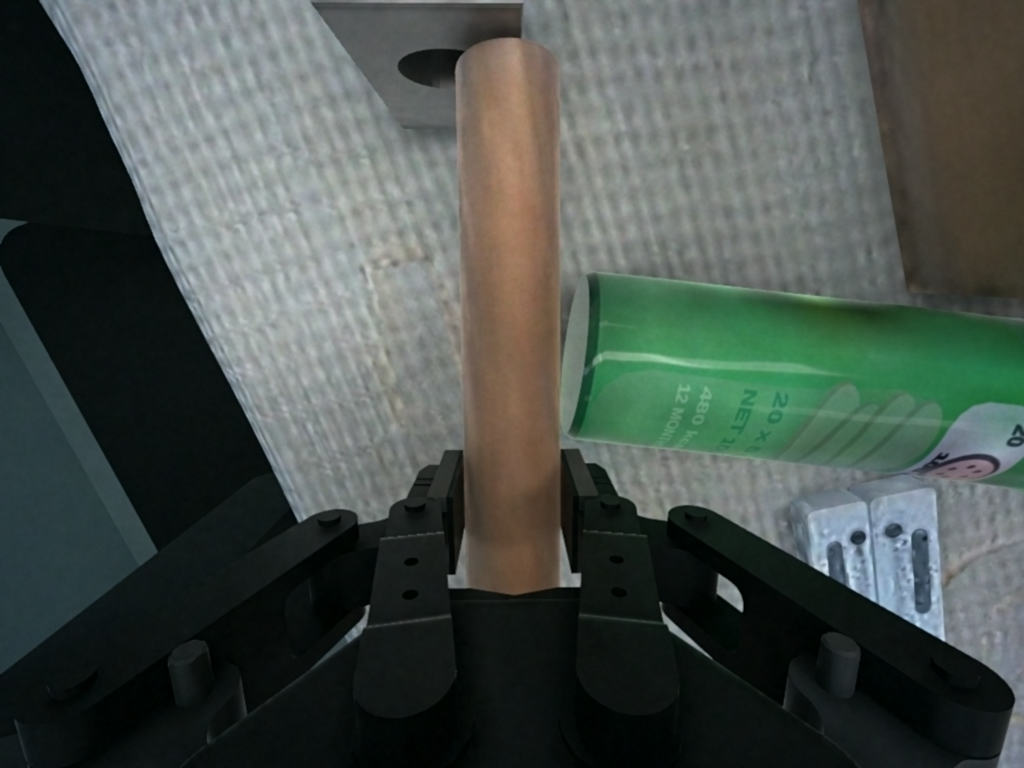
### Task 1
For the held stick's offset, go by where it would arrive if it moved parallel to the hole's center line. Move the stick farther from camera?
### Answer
Yes

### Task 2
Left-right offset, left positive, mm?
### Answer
-17.7 mm

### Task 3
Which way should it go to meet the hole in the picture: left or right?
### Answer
Left

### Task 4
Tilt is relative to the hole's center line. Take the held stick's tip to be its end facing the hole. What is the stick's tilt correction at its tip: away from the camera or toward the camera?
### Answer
The tip needs 7° toward the camera.

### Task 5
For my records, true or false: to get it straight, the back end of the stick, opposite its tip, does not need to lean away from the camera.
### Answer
False

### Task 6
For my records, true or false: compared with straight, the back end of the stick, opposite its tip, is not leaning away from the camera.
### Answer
True
